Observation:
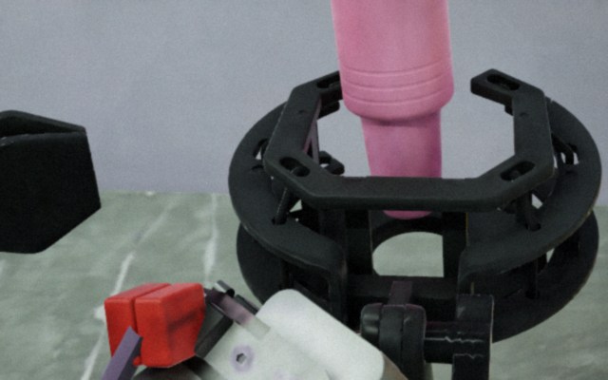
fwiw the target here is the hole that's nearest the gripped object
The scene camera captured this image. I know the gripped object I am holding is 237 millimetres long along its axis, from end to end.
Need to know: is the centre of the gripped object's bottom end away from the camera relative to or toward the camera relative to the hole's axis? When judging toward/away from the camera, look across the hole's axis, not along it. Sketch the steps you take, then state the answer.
Bottom at (410, 208), hole at (416, 248)
Gap along the axis ≈ 11.2 mm
Pushed straight in, it lands at (410, 238)
Its miss has a component of 9.9 px away from the camera
Scale that way ≈ 2.03 px/mm
Offset = 9.9 / 2.03 = 4.9 mm
Answer: away

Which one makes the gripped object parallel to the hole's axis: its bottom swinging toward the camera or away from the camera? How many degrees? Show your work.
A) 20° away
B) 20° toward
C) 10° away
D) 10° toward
Bottom at (410, 208)
50 mm back along its center line: (394, 50)
If it were straight, that would be at (406, 63)
The difference has a component of 15.2 px away from the camera
At about 1.84 px/mm, that's 15.2 / 1.84 = 8.3 mm
Its top leans asin(8.3 / 50) = 10° that way, so its bottom points toward the camera
Answer: C

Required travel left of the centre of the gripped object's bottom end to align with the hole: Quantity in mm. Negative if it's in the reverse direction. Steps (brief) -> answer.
Bottom at (410, 208), hole at (416, 248)
Gap along the axis ≈ 11.2 mm
Pushed straight in, it lands at (410, 238)
Its miss has a component of 4.9 px left
Scale that way ≈ 3.36 px/mm
Offset = 4.9 / 3.36 = 1.5 mm
Answer: -1.5

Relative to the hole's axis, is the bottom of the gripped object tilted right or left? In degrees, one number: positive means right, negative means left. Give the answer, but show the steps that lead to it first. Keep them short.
Bottom at (410, 208)
50 mm back along its center line: (394, 50)
If it were straight, that would be at (406, 63)
The difference has a component of 11.6 px left
At about 3.57 px/mm, that's 11.6 / 3.57 = 3.2 mm
Its top leans asin(3.2 / 50) = 4° that way, so its bottom points right
Answer: 4

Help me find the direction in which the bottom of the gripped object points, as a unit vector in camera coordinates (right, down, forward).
[0.12, 0.90, 0.43]

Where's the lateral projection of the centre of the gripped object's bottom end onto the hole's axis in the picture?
(415, 217)
